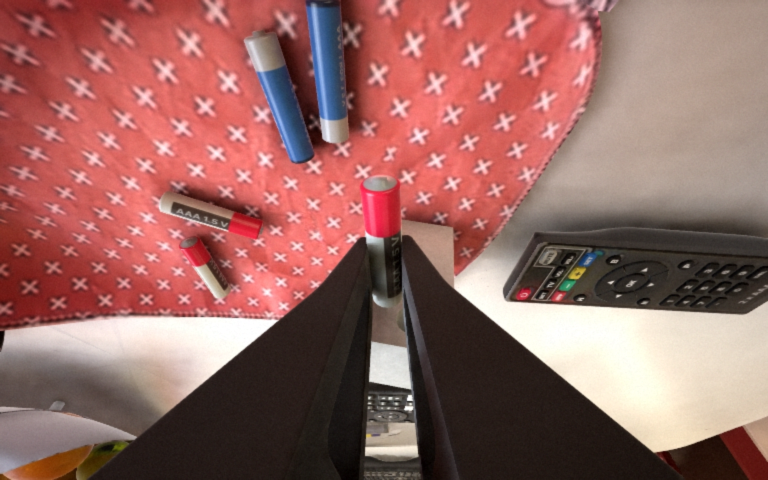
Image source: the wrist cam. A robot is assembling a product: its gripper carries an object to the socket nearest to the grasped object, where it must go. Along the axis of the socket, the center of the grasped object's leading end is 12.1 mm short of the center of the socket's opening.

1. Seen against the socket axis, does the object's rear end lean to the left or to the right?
left
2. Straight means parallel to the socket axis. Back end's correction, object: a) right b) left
a
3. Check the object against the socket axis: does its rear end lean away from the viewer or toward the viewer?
away
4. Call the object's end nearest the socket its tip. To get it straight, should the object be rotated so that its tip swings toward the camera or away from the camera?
Away from the camera
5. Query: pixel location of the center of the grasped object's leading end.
[388, 296]
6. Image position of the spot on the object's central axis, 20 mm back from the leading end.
[384, 252]
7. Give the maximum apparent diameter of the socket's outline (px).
31 px
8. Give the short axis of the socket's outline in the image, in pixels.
26 px
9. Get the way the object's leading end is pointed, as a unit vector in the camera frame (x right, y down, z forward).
[0.05, 0.78, 0.63]
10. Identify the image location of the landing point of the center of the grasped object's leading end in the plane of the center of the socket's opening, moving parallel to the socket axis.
[385, 316]
